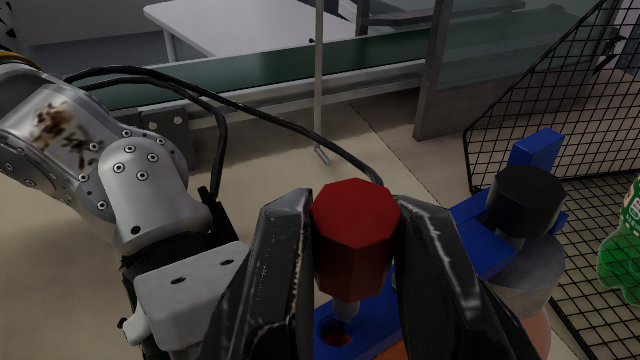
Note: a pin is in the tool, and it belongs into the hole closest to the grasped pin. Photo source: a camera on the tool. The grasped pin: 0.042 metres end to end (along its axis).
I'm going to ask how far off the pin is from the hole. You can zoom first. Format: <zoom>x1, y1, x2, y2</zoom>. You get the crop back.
<zoom>280, 200, 440, 360</zoom>
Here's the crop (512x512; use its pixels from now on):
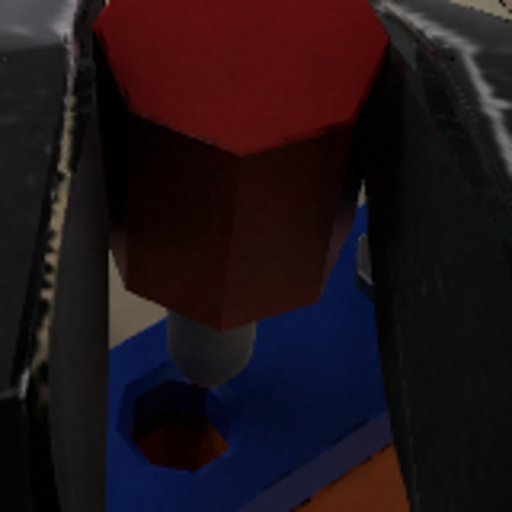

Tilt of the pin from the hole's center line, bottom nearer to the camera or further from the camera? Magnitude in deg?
7° further

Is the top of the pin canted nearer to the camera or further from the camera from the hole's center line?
Nearer

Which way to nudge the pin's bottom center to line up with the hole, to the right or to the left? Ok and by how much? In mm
1.8 mm left

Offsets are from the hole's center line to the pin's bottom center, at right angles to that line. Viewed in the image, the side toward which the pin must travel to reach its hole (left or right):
Left

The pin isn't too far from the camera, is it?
Yes, it is.

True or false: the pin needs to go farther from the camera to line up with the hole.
False

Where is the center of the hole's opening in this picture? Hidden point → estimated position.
(180, 417)

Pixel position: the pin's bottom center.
(206, 365)

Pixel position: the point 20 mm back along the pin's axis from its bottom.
(221, 229)

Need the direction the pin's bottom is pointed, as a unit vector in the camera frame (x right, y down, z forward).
[-0.01, 0.70, 0.72]

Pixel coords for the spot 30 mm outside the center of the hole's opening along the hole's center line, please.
(198, 168)

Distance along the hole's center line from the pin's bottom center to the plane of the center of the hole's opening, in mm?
4.6 mm

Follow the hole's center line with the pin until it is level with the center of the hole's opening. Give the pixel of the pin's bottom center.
(204, 398)

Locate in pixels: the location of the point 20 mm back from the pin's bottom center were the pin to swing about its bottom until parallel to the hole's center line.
(221, 200)
